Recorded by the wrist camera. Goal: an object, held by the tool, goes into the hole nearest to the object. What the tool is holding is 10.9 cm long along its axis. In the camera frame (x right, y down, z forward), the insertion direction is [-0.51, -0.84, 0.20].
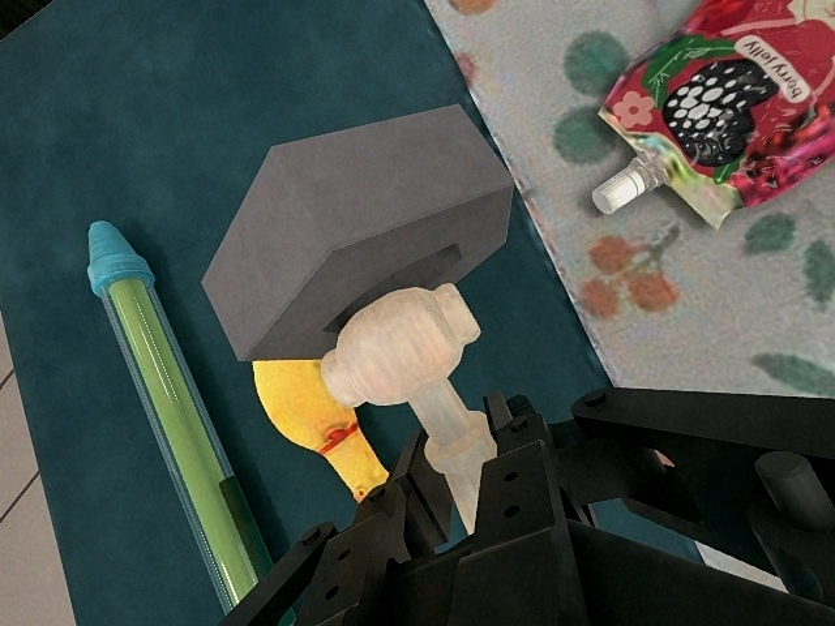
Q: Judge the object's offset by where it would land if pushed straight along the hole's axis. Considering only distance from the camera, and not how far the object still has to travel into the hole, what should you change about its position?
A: Move it farther from the camera

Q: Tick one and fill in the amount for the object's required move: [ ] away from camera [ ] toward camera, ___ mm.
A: Away from camera, 13.1 mm

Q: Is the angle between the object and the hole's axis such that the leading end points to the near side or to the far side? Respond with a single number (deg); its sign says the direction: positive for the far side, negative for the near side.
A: -21

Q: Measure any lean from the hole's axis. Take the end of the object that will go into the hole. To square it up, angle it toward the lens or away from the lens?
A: Away from the lens

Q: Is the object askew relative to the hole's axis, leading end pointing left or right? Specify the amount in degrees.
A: left, 1°

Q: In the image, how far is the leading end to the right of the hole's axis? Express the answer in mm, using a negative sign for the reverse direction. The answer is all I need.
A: -7.5

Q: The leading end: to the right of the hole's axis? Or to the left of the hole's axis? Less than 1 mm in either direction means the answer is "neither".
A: left
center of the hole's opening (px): (395, 292)
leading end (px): (373, 302)
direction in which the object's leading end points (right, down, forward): [-0.51, -0.84, -0.17]
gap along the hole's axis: 2.9 mm
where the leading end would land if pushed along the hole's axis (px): (368, 294)
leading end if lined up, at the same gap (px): (399, 299)
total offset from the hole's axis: 15.1 mm
